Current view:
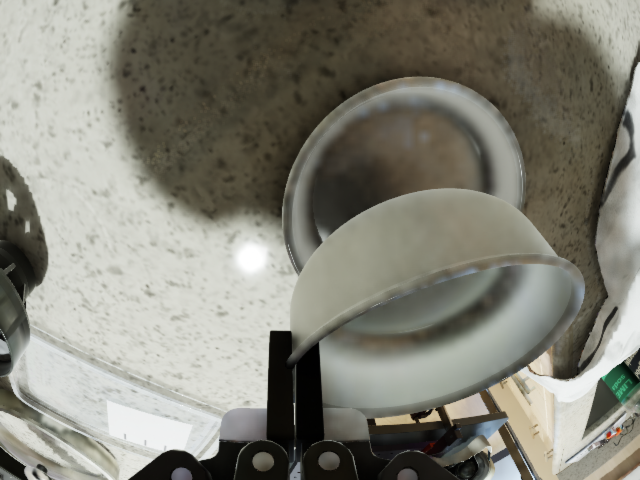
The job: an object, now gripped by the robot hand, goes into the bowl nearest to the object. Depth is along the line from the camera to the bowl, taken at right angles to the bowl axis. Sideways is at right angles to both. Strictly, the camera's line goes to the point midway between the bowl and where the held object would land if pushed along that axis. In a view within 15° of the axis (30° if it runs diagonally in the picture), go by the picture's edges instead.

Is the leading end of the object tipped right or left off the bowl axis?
Right

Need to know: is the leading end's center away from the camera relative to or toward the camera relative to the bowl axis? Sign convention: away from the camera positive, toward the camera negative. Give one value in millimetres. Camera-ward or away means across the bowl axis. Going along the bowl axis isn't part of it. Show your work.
Leading end at (413, 278), bowl at (422, 218)
Gap along the axis ≈ 28.6 mm
Pushed straight in, it lands at (392, 245)
Its miss has a component of 2.3 px away from the camera
Scale that way ≈ 1.68 px/mm
Offset = 2.3 / 1.68 = 1.4 mm
So: 1.4

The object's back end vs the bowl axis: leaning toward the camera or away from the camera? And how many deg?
Away, 11°

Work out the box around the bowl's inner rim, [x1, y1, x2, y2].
[290, 85, 522, 319]

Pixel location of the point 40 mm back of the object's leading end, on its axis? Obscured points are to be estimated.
(442, 363)

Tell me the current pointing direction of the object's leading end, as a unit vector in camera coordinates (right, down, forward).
[-0.09, -0.68, 0.73]

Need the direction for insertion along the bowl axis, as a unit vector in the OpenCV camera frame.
[-0.13, -0.46, 0.88]

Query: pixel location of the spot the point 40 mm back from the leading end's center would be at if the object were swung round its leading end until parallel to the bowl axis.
(455, 344)

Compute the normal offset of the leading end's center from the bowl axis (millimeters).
19.7 mm
